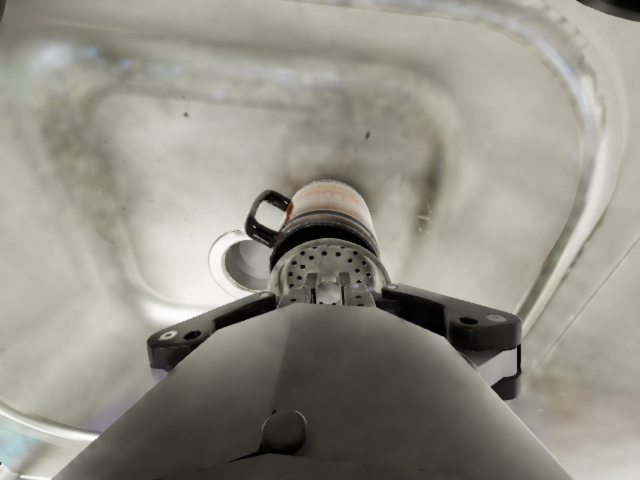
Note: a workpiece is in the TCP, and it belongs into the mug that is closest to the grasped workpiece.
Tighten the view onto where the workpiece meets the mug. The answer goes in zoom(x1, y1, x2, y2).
zoom(240, 170, 450, 380)
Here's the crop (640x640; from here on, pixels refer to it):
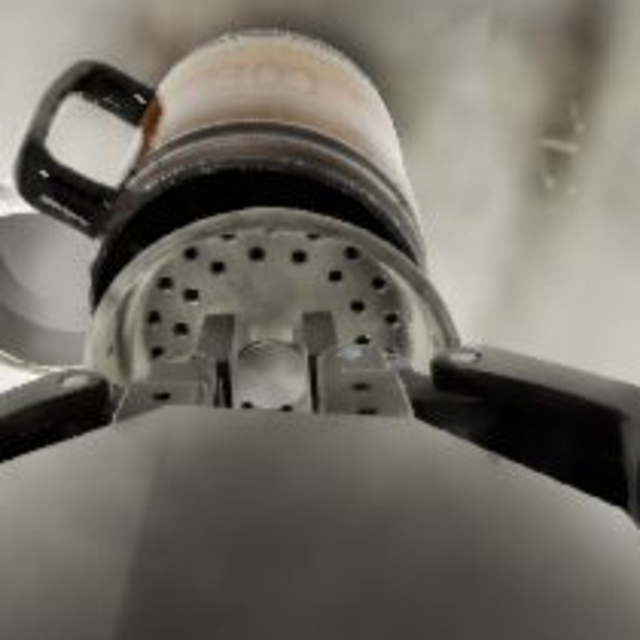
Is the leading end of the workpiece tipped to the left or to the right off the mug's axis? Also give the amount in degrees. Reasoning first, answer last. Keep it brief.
Leading end at (272, 334)
20 mm back along its center line: (270, 383)
If it were straight, that would be at (270, 389)
The difference has a component of 0.0 px to the right
At about 4.58 px/mm, that's 0.0 / 4.58 = 0.0 mm
Its rear end leans asin(0.0 / 20) = 0° that way
Answer: 0°
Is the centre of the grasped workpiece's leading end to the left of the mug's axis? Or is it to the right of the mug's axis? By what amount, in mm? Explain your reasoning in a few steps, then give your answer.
Leading end at (272, 334), mug at (257, 317)
Gap along the axis ≈ 6.5 mm
Pushed straight in, it lands at (272, 318)
Its miss has a component of 15.0 px to the right
Scale that way ≈ 4.0 px/mm
Offset = 15.0 / 4.0 = 3.8 mm
Answer: 3.8 mm right
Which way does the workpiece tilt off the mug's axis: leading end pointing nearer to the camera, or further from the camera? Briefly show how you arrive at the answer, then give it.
Leading end at (272, 334)
20 mm back along its center line: (270, 383)
If it were straight, that would be at (270, 389)
The difference has a component of 5.8 px nearer to the camera
At about 3.54 px/mm, that's 5.8 / 3.54 = 1.6 mm
Its rear end leans asin(1.6 / 20) = 5° that way, so its leading end points further from the camera
Answer: Further
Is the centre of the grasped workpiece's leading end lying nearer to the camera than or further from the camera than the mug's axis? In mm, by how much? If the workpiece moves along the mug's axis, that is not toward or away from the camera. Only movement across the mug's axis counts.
0.1 mm further
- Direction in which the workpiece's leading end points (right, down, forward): [0.05, -0.40, 0.92]
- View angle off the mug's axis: 36°
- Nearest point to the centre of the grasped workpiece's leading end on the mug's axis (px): (256, 333)
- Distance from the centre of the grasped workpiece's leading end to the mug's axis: 3.8 mm
